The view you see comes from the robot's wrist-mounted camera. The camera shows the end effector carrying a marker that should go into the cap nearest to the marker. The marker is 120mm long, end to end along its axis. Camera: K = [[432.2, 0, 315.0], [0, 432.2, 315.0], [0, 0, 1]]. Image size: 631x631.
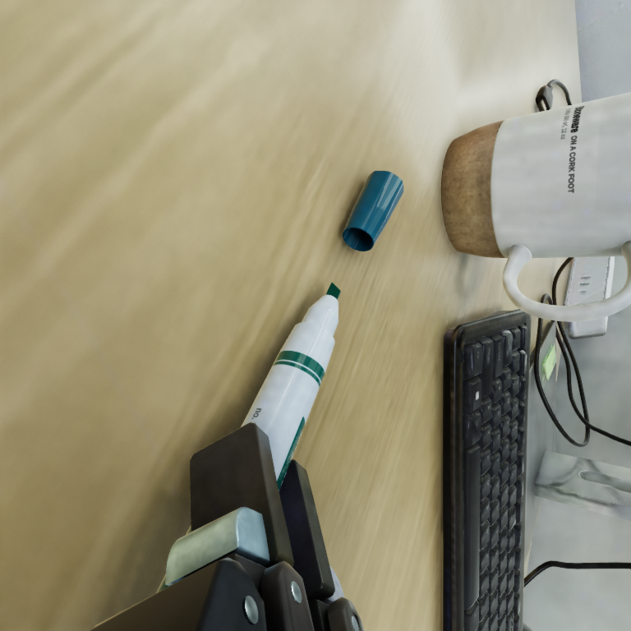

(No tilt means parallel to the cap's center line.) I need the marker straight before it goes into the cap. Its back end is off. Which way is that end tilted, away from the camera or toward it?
Toward the camera.

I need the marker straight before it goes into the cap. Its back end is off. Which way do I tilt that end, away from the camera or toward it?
Away from the camera.

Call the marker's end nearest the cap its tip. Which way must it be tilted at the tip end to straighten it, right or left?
right

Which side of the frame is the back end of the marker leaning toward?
Right
